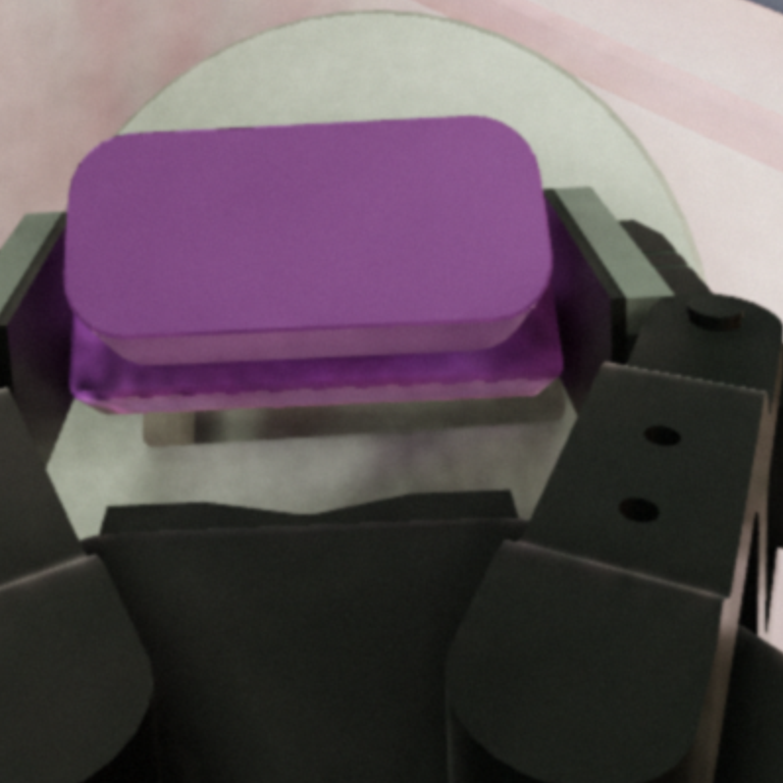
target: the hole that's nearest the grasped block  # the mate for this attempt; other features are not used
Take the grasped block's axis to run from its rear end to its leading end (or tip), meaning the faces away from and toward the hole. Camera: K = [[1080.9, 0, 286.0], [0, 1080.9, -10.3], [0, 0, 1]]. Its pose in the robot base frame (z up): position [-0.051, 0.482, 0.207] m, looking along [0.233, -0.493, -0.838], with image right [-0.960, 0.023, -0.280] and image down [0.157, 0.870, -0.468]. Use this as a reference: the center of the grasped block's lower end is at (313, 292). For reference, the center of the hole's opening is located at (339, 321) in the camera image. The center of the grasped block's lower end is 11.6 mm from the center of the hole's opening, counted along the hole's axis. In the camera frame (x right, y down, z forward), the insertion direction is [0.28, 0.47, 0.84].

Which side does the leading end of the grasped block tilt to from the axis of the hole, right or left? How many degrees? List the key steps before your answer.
Leading end at (313, 292)
30 mm back along its center line: (306, 240)
If it were straight, that would be at (250, 235)
The difference has a component of 54.6 px right
At about 7.8 px/mm, that's 54.6 / 7.8 = 7.0 mm
Its rear end leans asin(7.0 / 30) = 13° that way, so its leading end points left
So: Left, 13 deg
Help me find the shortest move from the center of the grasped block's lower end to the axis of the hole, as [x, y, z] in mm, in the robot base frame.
[-1.0, 2.0, 0.0]
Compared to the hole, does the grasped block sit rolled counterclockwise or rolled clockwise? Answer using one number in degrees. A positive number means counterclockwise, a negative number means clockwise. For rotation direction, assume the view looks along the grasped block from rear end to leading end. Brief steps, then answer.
Across its leading end, its midline runs from (100, 302) to (528, 281)
Matched to the hole, that would run from (100, 300) to (528, 283)
So it's rolled about 0°
So: 0
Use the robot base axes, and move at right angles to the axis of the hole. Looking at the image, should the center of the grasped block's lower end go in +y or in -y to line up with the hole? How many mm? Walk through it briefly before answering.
Move right ≈ 1.1 mm, along [-1.00, 0.02, 0.00]
Move down in the image ≈ 1.9 mm, along [0.02, 1.00, 0.00]
y: 1.1 × 0.02 + 1.9 × 1.0 = 1.9 mm
So: +y, 1.9 mm
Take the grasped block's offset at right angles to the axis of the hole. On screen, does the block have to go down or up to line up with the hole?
Down
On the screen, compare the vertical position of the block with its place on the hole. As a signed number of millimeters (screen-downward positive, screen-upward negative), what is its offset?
-1.9 mm
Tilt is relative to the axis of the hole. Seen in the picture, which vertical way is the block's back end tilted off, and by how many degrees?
Down, 2°
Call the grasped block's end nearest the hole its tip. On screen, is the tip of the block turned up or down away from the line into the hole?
up
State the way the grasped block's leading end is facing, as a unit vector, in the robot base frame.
[0.23, -0.04, -0.97]
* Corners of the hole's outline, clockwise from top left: (150, 239), (535, 196), (567, 420), (141, 447)
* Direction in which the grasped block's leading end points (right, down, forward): [0.05, 0.46, 0.89]
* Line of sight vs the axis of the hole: 18 deg
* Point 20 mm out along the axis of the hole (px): (305, 291)
